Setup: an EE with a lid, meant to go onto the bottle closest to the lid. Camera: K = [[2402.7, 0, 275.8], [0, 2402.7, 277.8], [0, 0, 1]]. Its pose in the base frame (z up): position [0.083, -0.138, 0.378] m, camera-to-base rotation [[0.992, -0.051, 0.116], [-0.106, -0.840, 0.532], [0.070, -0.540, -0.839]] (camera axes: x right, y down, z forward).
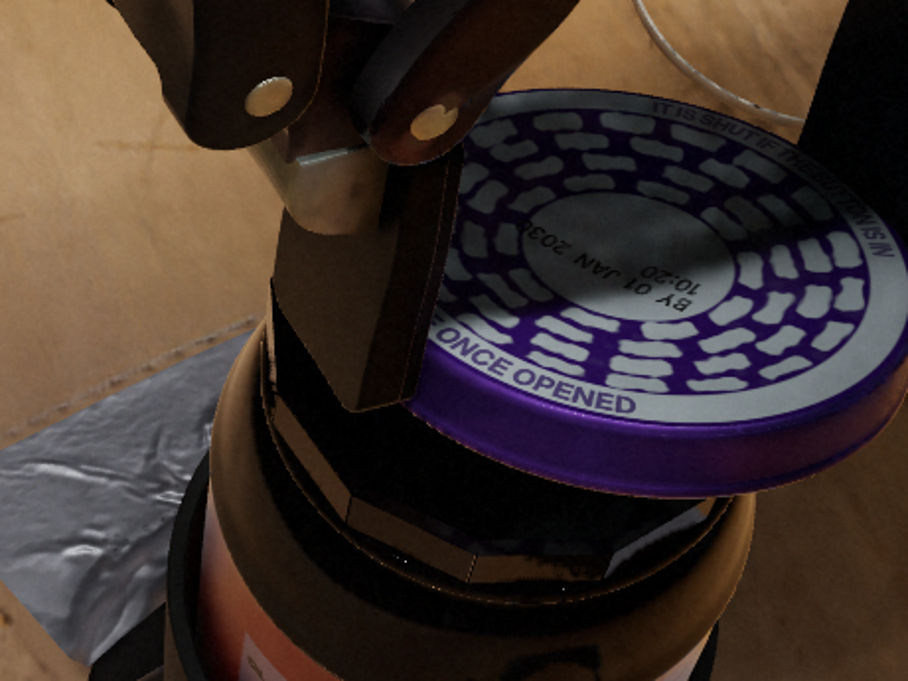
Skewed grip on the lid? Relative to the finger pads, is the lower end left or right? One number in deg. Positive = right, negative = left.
0

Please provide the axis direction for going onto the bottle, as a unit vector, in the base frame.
[0.00, 0.00, -1.00]

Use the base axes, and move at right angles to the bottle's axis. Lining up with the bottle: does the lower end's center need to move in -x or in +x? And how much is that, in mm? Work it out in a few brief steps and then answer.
Move right ≈ -10.1 mm, along [0.91, -0.42, 0.00]
Move away from the camera ≈ -0.5 mm, along [0.42, 0.91, 0.00]
x: -10.1 × 0.91 + -0.5 × 0.42 = -9.4 mm
Answer: 9.4 mm -x

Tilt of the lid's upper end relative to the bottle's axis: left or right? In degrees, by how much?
5° left

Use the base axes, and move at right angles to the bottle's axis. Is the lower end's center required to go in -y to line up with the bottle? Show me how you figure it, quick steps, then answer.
Move right ≈ -10.1 mm, along [0.91, -0.42, 0.00]
Move away from the camera ≈ -0.5 mm, along [0.42, 0.91, 0.00]
y: -10.1 × -0.42 + -0.5 × 0.91 = 3.8 mm
Answer: no

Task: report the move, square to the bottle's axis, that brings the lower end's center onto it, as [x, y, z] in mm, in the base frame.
[-9.3, 3.8, 0.0]

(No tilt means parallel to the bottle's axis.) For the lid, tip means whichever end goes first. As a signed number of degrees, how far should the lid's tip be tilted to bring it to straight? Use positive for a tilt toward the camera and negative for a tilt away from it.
-20°

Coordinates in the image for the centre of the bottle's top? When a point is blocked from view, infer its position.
[517, 333]

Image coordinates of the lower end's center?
[617, 304]

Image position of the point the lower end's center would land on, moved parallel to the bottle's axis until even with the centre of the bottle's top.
[599, 356]

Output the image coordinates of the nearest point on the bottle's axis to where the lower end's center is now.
[533, 280]

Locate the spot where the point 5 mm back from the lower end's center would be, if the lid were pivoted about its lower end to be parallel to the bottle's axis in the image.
[626, 280]

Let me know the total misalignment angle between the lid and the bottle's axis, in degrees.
20
